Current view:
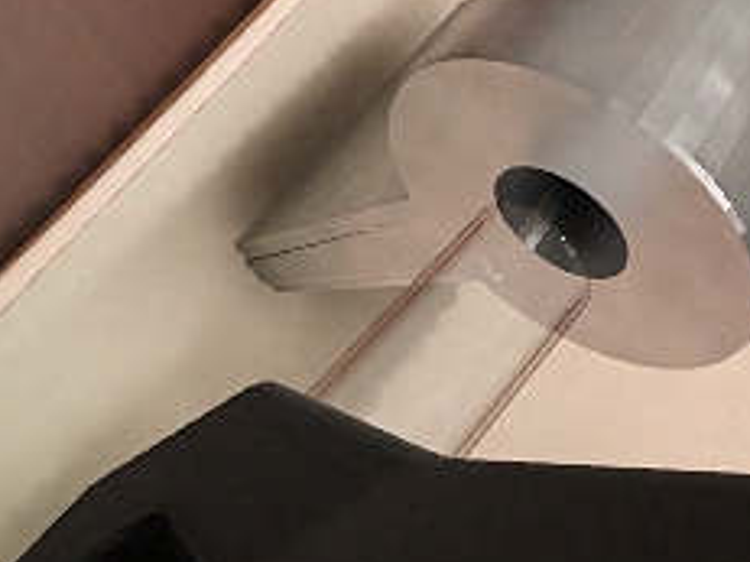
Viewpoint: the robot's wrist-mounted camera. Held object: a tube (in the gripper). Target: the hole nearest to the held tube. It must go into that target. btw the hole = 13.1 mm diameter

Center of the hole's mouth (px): (559, 224)
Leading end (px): (533, 258)
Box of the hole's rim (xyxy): [494, 166, 628, 279]
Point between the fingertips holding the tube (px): (268, 519)
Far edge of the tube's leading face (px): (511, 288)
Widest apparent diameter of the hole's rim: 156 px
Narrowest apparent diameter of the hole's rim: 80 px
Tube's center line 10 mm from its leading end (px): (461, 340)
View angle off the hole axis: 59.6°
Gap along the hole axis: 2.8 mm
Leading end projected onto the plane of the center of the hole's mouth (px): (549, 233)
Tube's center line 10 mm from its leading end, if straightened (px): (468, 352)

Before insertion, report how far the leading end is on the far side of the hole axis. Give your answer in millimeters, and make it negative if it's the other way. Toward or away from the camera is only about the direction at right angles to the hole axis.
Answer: +2.3

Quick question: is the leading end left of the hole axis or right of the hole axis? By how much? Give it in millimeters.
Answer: 0.2 mm left

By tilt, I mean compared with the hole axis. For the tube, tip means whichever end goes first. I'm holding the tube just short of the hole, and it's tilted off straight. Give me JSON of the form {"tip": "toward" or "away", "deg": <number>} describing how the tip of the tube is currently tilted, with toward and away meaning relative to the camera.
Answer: {"tip": "away", "deg": 5.3}

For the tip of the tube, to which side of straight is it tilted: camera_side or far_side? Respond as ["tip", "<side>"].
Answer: ["tip", "far_side"]
